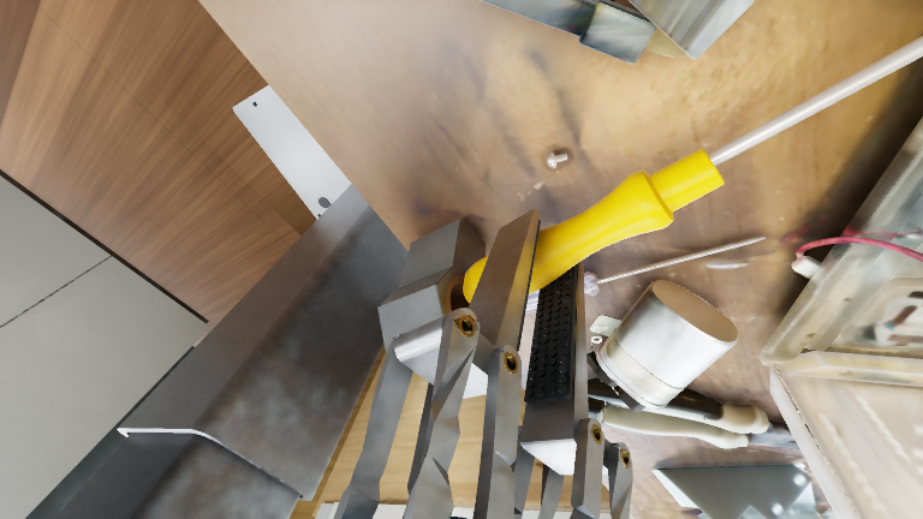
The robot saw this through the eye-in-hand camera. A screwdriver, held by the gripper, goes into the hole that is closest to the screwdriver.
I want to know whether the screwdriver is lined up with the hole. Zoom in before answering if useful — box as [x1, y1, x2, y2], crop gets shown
[380, 160, 690, 470]
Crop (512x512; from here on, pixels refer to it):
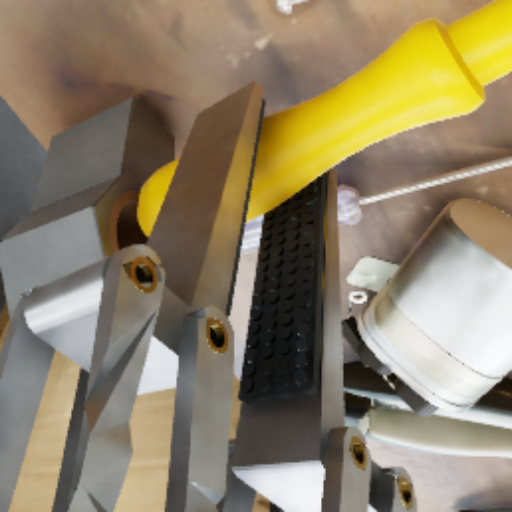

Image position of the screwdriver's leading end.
(152, 222)

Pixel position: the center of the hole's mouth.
(147, 247)

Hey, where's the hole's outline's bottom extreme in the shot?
(162, 294)

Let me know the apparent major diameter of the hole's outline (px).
99 px

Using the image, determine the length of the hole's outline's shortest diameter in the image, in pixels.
52 px

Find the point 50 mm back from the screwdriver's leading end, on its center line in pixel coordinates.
(273, 155)

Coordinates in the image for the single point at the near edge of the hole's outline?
(120, 257)

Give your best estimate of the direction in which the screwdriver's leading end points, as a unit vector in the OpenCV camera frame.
[-0.69, 0.44, 0.58]

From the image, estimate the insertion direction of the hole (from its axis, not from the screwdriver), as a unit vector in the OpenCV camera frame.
[-0.80, 0.33, 0.50]

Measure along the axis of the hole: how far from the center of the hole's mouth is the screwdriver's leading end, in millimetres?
1 mm

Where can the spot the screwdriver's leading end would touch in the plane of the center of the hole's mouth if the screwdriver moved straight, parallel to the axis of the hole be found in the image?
(149, 223)

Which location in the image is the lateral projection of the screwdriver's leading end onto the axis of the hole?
(150, 246)

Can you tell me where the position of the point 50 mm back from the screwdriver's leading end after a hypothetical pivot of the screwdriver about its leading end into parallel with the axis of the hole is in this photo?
(289, 174)

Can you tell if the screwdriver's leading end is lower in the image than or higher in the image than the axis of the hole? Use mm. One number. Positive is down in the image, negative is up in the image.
-7

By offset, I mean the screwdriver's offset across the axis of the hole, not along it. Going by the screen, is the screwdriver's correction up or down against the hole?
The correction is down on the screen.

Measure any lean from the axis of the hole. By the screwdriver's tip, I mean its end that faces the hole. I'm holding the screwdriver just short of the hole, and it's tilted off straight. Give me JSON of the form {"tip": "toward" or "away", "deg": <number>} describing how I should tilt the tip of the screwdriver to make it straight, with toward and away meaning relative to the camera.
{"tip": "toward", "deg": 7}

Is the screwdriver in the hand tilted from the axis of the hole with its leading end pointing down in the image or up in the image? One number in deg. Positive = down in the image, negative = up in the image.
7

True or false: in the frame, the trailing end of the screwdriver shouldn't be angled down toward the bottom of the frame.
False

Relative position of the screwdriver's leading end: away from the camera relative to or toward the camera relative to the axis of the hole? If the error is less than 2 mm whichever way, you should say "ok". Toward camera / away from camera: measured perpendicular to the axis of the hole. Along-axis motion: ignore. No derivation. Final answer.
Away

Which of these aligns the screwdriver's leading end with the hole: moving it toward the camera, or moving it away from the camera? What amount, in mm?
Toward, 6 mm
